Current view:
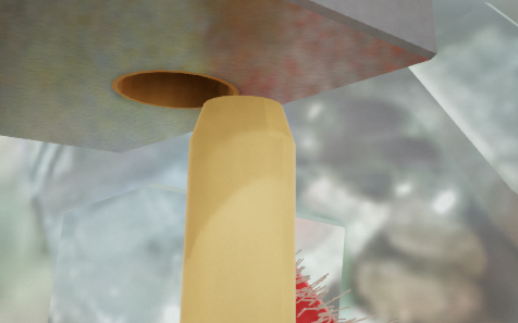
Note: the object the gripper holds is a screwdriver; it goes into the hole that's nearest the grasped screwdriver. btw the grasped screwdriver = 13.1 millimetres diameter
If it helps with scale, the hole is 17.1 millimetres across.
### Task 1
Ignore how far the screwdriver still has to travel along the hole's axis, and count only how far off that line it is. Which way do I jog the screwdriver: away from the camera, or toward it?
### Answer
away

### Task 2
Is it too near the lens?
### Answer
Yes

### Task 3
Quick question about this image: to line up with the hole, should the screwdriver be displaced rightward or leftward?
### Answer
It should be displaced leftward.
